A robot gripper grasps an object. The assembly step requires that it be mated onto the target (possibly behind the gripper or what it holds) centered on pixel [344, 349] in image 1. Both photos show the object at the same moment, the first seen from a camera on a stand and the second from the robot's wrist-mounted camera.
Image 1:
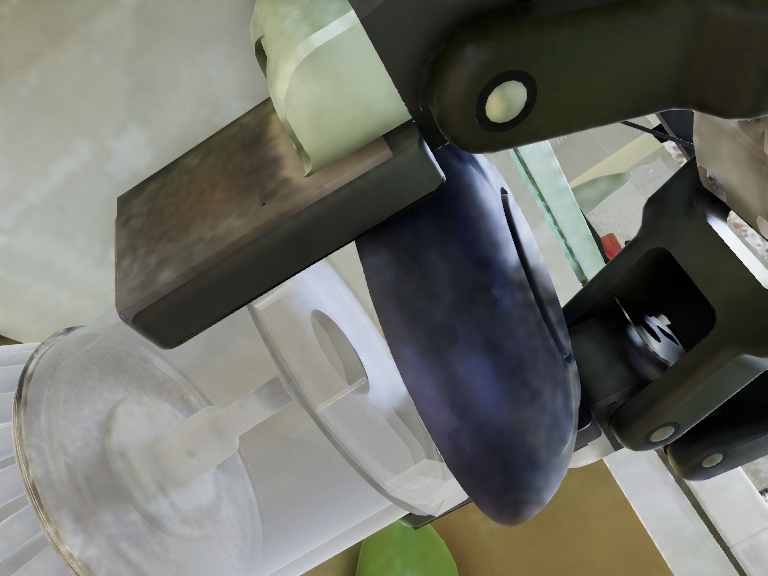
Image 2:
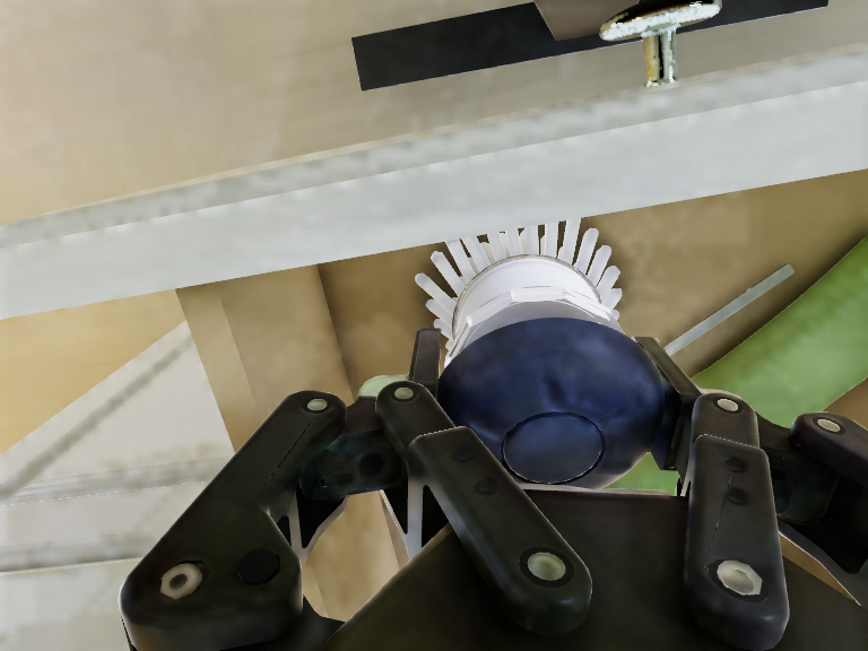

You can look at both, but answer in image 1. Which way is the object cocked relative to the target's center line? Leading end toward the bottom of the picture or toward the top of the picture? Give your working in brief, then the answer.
Leading end at x=441, y=309
10 mm back along its center line: x=510, y=284
If it were straight, that would be at x=503, y=269
The difference has a component of 16.1 px toward the bottom of the picture
At about 7.45 px/mm, that's 16.1 / 7.45 = 2.2 mm
Its rear end leans asin(2.2 / 10) = 13° that way, so its leading end points toward the top of the picture
=> Up
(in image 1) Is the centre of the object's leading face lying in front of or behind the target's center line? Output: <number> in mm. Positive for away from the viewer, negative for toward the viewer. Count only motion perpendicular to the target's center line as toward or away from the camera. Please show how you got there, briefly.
Image 1: leading end at x=441, y=309, target at x=344, y=349
Image 2: leading end at x=544, y=410, target at x=538, y=373
Let g be the gap along the axis, d the offset away from image 1's camera, and s the offset downward in image 1
s ≈ 2.9 mm
In image 1 it looks 14.2 mm out along the axis: 0.96 g + 0.27 d = 14.2
In image 2 it looks -0.5 mm across the axis (right is positive): 0.91 d + 0.42 s = -0.5
Solving: g = 15.3 mm, d = -1.9 mm
=> -1.9
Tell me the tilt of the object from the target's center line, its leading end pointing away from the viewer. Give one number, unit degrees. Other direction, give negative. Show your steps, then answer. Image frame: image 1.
If it were straight, the object would be seen about 82° from end-on
It's seen about 76° from end-on
Its rear end leans 82 - 76 = 6° toward the viewer, so its leading end points away from the viewer
=> 6
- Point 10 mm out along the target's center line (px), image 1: x=401, y=311
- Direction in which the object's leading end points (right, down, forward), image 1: [-0.89, 0.34, 0.30]
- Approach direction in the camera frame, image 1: [-0.82, 0.55, 0.18]
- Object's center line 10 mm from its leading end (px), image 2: x=550, y=439
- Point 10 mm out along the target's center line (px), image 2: x=541, y=389
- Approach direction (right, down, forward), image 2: [0.08, -0.35, 0.93]
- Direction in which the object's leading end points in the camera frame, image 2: [0.02, -0.57, 0.82]
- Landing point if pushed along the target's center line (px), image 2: x=538, y=384
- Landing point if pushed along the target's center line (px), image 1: x=351, y=367
